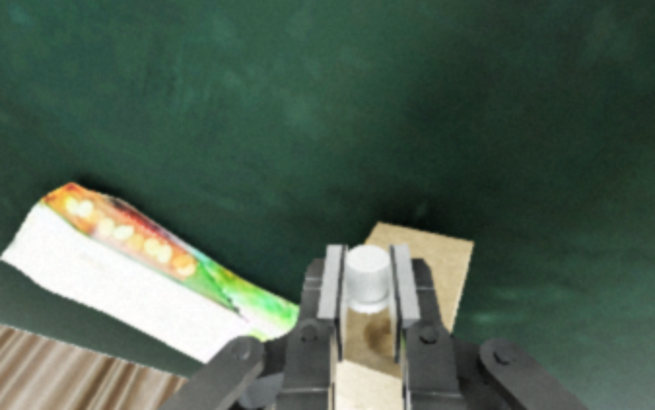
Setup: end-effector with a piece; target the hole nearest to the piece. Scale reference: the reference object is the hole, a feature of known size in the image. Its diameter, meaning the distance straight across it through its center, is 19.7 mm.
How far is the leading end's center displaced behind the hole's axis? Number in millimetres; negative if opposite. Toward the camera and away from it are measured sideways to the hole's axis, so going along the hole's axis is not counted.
-3
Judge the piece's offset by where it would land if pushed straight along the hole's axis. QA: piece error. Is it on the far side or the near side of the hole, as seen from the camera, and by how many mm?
Near side, 3 mm
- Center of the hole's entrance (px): [386, 335]
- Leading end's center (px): [366, 295]
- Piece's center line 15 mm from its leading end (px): [367, 265]
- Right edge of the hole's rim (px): [410, 337]
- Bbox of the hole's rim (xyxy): [363, 317, 410, 355]
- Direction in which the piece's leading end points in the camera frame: [0.05, 0.79, 0.62]
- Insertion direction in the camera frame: [0.05, 0.78, 0.63]
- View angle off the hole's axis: 38°
